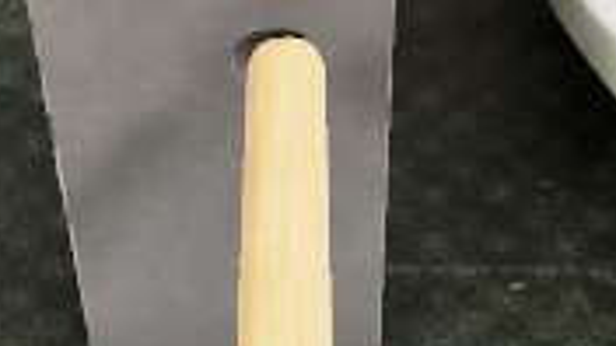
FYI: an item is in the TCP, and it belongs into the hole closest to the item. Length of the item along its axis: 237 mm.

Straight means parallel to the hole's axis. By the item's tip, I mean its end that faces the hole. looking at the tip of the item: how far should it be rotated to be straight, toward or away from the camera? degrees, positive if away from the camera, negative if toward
-8.5°
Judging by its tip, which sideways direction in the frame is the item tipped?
Right
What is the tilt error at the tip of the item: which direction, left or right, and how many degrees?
Right, 4.7°
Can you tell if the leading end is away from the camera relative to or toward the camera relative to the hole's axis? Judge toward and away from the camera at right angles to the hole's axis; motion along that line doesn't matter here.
toward
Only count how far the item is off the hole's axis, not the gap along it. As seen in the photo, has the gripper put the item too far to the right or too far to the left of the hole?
It has put it too far to the right.
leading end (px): x=286, y=62
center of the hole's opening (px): x=273, y=61
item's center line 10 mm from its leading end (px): x=285, y=154
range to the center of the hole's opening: 13.8 cm
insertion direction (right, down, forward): [-0.10, -0.85, 0.52]
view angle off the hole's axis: 45.0 degrees
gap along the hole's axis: 0.0046 m
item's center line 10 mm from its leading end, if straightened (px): x=299, y=169
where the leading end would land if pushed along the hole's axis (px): x=280, y=15
